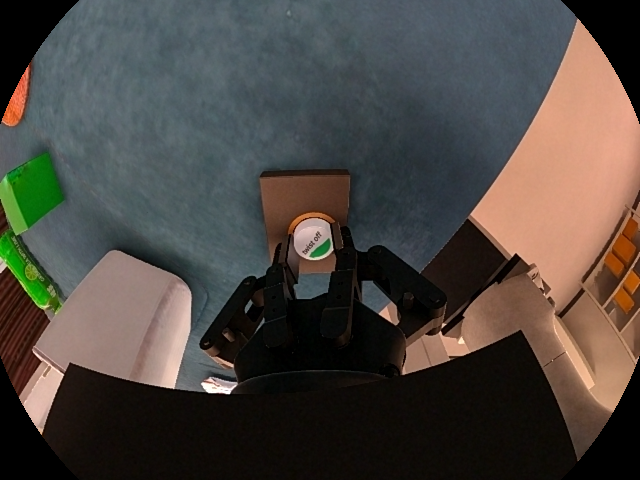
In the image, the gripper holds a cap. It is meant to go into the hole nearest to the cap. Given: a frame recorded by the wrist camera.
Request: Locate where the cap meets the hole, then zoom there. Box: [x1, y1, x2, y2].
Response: [270, 180, 370, 280]
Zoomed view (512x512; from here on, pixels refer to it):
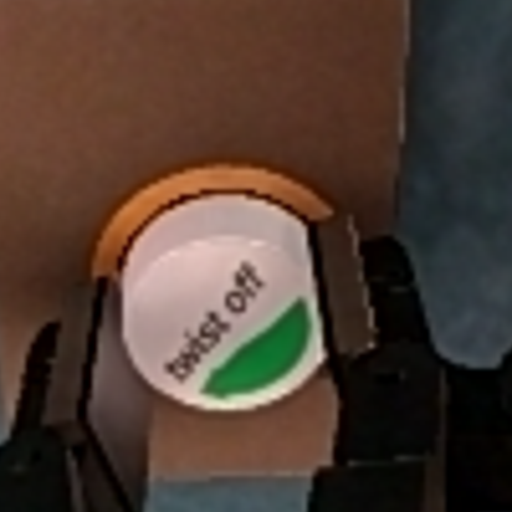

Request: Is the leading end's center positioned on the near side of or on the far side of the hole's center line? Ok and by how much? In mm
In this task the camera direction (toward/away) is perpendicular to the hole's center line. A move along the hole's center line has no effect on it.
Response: Near side, 2.0 mm

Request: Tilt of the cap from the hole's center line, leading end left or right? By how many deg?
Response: Right, 1°
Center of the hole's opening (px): [225, 285]
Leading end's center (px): [226, 285]
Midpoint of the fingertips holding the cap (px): [226, 318]
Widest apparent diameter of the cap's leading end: 206 px
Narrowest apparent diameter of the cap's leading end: 172 px
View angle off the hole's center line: 33°
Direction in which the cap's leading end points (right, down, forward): [-0.03, -0.56, 0.83]
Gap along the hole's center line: 3.2 mm
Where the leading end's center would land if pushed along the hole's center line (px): [225, 274]
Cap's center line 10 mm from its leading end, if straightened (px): [227, 320]
